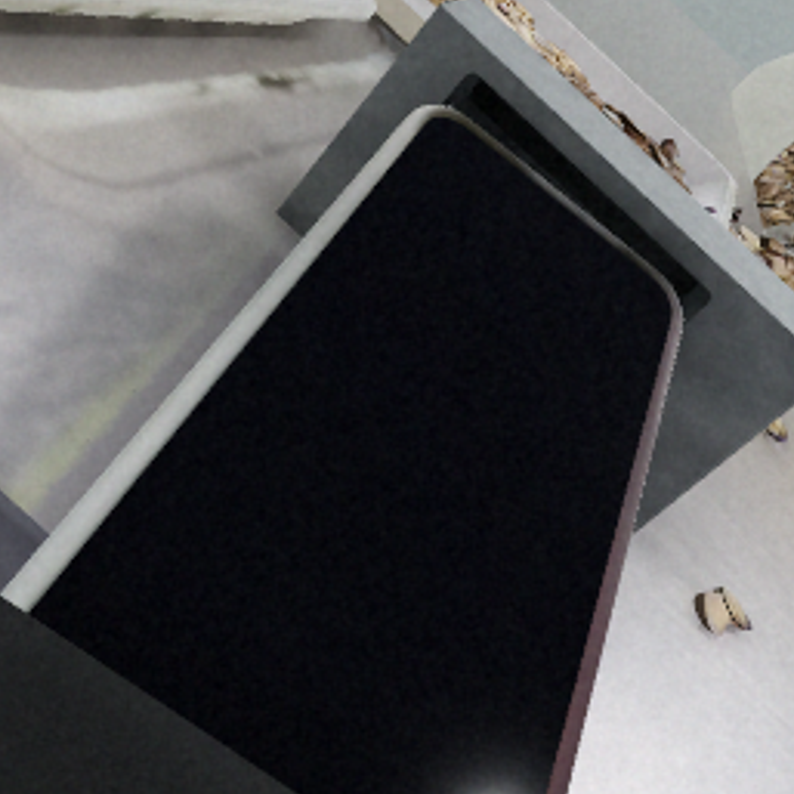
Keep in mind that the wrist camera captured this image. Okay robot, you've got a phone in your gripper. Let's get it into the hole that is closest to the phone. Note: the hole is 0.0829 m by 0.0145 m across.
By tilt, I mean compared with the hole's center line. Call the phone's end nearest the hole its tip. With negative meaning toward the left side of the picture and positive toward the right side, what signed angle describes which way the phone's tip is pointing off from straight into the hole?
+4.0°
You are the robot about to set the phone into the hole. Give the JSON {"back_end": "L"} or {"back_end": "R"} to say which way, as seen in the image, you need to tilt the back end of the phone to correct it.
{"back_end": "R"}
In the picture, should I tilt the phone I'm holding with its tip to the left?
Yes
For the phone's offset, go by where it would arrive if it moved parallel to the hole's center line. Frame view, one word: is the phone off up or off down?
up
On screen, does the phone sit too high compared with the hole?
Yes
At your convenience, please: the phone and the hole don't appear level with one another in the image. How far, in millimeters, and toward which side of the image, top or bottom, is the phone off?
Toward the top, 1.9 mm
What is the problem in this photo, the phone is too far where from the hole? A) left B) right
A
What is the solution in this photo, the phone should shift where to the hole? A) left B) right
B
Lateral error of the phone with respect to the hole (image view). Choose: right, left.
Left
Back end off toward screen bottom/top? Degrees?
Toward screen bottom, 19.0°
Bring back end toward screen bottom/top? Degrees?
Toward screen top, 19.0°
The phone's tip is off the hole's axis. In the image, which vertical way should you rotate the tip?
Down
